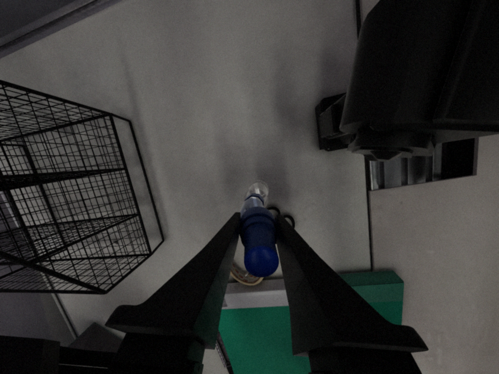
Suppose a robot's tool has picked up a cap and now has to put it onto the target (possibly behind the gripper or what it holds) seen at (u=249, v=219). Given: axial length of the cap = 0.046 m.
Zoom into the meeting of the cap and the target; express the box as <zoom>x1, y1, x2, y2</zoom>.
<zoom>210, 180, 310, 280</zoom>
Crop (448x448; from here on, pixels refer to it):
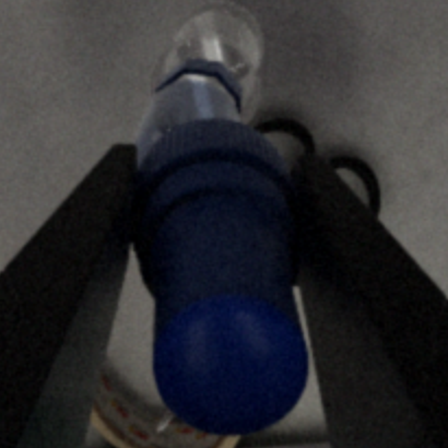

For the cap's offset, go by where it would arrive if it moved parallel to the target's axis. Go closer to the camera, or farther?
Farther.

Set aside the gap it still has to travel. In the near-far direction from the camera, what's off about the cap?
It's too near the camera.

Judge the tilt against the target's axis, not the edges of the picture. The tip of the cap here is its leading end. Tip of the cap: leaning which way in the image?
Left

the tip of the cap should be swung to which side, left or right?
right

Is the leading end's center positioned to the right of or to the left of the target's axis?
right

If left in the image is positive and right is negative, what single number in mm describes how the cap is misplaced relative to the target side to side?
-7 mm
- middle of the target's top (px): (175, 176)
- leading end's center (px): (212, 192)
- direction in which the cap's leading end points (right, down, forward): [0.01, -0.20, 0.98]
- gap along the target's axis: 7 mm
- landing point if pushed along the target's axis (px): (215, 174)
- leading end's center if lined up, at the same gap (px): (170, 193)
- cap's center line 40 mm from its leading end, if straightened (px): (186, 340)
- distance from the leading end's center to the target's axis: 8 mm
